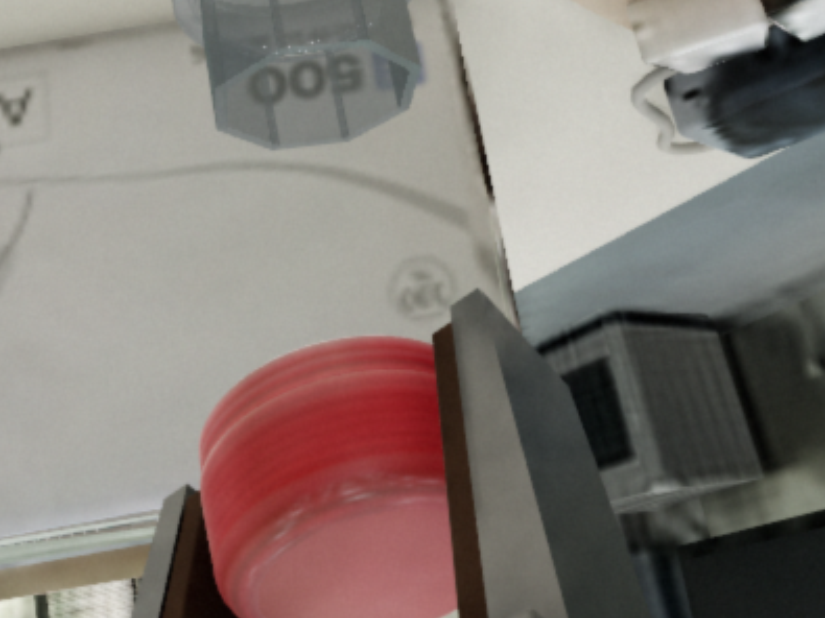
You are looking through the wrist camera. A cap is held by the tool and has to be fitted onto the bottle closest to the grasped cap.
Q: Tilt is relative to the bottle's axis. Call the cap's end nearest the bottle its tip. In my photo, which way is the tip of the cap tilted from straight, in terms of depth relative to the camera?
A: Away from the camera
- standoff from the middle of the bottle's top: 41.3 mm
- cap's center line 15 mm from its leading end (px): (371, 549)
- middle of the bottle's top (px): (316, 99)
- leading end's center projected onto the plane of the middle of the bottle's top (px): (285, 104)
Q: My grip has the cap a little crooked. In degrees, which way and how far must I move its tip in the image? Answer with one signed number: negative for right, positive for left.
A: -3°
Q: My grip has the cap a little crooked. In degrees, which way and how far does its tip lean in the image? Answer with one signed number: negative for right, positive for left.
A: 3°
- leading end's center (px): (342, 429)
